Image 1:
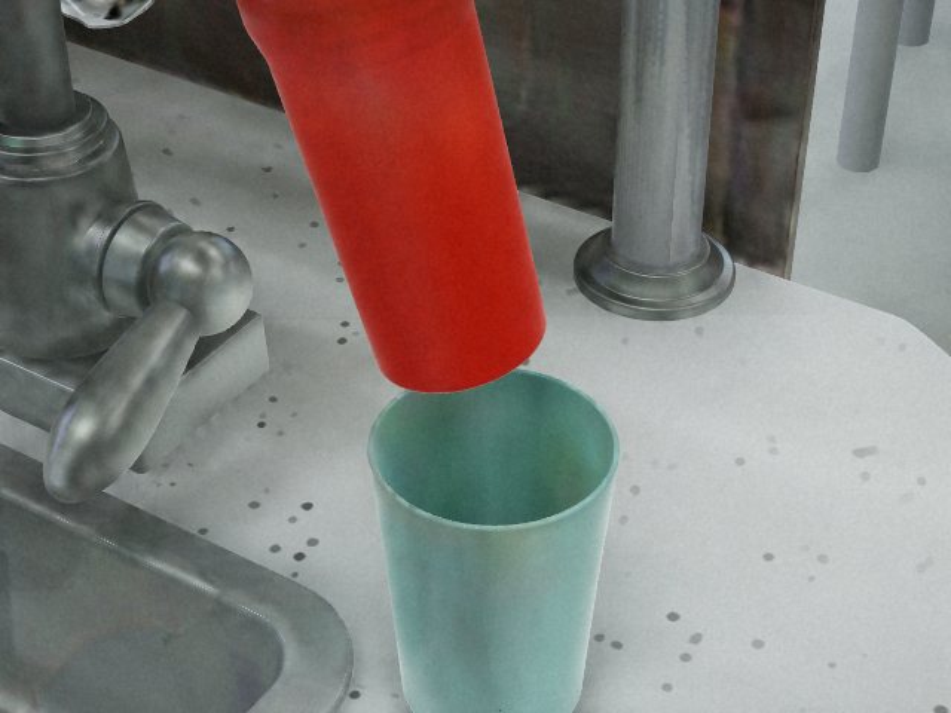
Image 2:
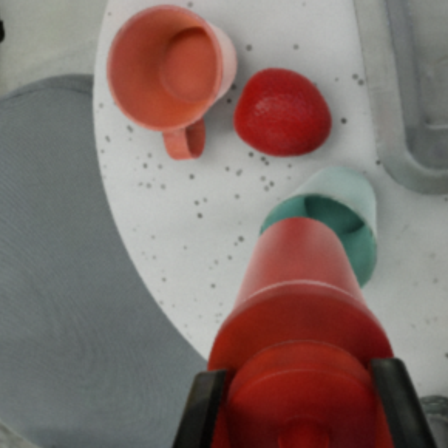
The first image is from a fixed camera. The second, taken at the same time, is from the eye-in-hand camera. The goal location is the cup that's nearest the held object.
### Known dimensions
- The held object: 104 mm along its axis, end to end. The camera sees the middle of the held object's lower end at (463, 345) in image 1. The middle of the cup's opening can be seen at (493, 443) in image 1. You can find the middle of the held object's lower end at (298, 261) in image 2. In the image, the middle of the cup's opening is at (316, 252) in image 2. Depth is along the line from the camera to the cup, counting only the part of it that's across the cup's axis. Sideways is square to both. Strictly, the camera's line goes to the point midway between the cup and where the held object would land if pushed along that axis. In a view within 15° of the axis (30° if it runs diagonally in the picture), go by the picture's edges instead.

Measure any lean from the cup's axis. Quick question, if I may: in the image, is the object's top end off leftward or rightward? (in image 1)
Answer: It is off 14° leftward.
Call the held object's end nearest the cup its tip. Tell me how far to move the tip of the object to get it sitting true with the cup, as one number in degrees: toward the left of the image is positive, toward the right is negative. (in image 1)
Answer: 14°
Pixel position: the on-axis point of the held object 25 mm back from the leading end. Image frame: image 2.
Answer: (299, 289)
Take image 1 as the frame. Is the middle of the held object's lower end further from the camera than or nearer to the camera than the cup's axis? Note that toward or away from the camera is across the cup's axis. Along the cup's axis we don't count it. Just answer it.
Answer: Nearer
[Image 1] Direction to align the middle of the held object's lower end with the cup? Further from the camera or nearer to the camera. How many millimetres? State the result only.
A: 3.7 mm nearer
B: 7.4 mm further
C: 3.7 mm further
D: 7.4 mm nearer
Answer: B
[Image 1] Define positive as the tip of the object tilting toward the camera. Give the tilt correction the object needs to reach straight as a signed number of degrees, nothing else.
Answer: -4
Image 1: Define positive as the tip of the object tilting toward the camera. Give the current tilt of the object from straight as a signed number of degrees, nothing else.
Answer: 4
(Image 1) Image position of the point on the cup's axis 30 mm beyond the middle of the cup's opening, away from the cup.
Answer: (494, 316)
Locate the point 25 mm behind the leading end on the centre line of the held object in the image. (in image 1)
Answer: (428, 226)
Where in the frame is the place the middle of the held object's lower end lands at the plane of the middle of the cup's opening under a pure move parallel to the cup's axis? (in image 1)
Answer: (464, 468)
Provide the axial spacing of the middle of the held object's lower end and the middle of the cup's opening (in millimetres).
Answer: 29.0
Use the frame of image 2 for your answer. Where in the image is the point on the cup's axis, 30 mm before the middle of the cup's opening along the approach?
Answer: (300, 287)
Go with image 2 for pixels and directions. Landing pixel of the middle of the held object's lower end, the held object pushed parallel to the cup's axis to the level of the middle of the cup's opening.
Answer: (314, 230)
